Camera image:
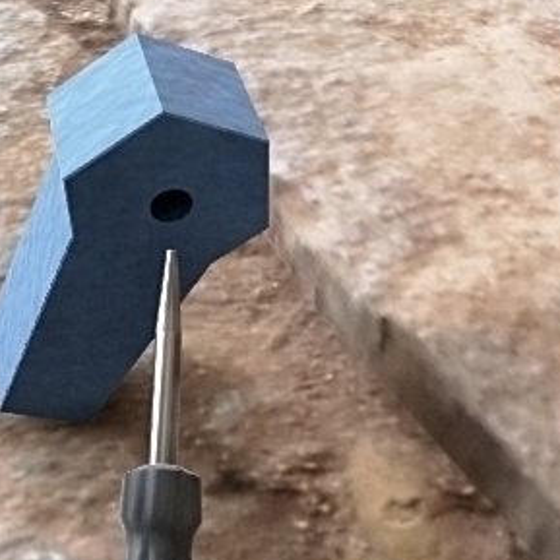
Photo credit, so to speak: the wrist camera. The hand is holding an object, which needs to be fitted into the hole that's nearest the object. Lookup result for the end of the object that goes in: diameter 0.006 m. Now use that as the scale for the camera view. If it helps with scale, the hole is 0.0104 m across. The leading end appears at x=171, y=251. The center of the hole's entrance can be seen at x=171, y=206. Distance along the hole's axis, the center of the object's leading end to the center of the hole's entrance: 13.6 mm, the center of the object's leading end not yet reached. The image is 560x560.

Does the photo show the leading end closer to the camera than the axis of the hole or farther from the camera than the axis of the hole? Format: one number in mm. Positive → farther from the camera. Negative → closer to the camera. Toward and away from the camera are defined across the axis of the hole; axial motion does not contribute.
0.8
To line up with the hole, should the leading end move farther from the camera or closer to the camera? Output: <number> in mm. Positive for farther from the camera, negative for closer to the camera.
-0.8
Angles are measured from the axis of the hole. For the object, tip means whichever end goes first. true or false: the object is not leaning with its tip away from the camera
true
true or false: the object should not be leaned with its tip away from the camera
false
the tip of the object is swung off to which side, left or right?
right
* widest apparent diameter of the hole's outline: 43 px
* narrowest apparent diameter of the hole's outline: 31 px
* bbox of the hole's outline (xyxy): [150, 189, 192, 222]
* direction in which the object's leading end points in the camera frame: [0.03, -0.87, 0.49]
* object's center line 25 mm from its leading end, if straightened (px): x=196, y=333
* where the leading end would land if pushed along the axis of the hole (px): x=160, y=212
